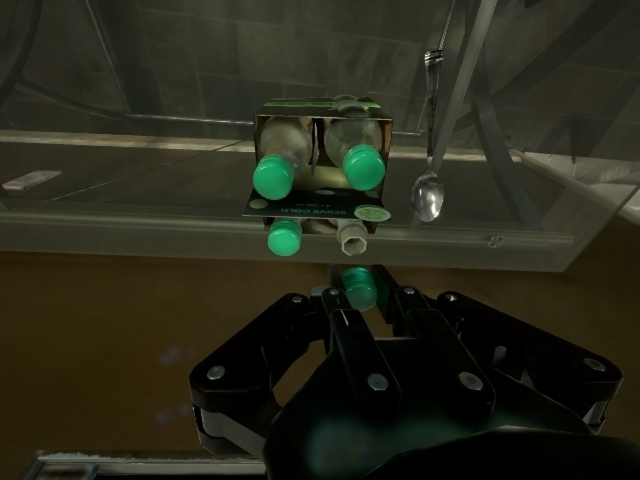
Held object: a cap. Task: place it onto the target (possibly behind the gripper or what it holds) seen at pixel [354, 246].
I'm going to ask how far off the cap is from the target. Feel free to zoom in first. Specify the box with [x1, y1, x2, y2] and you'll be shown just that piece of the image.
[300, 210, 420, 330]
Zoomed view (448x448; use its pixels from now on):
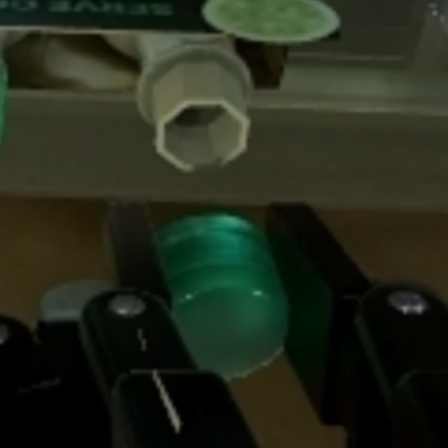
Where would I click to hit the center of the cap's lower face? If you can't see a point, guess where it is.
(202, 263)
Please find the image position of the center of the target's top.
(201, 136)
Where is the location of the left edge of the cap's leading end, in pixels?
(134, 275)
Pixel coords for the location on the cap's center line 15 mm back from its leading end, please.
(216, 328)
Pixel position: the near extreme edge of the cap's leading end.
(193, 214)
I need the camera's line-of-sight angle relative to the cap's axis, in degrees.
48°
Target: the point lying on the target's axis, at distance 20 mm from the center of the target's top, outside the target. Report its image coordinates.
(213, 200)
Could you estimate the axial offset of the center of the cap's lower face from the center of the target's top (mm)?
35.4 mm
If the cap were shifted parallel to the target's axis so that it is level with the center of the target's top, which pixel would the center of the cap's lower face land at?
(183, 140)
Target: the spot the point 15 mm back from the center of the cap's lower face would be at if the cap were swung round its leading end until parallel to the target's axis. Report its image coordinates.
(213, 329)
